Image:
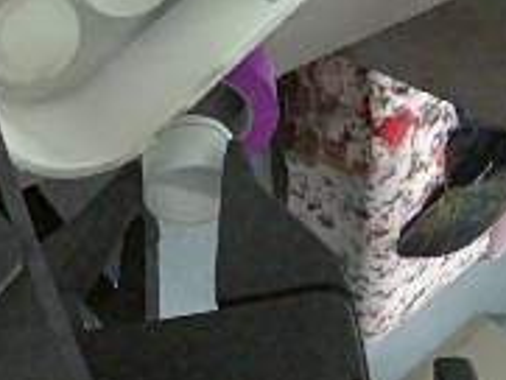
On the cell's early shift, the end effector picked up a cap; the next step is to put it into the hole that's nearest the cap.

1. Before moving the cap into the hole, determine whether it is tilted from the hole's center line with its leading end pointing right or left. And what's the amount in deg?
left, 4°
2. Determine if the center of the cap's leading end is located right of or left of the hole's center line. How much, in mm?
left, 4.5 mm
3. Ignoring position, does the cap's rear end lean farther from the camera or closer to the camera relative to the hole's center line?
farther
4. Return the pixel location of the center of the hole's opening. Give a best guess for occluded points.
[204, 116]
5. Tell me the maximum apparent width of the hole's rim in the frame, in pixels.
90 px
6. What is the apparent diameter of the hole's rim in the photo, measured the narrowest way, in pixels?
70 px
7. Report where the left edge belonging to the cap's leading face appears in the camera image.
[142, 150]
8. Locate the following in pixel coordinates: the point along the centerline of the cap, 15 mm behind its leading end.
[191, 189]
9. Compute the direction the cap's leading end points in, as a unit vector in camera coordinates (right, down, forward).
[-0.07, -0.65, 0.76]
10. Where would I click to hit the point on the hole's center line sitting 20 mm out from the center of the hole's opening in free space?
[204, 161]
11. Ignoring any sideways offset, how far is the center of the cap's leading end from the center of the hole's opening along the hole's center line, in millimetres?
16.0 mm
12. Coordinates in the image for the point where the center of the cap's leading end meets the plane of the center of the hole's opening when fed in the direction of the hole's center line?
[189, 114]
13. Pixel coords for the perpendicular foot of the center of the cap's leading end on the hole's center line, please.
[204, 151]
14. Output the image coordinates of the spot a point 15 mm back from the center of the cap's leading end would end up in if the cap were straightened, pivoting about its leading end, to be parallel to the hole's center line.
[187, 186]
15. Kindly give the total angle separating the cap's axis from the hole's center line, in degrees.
7°
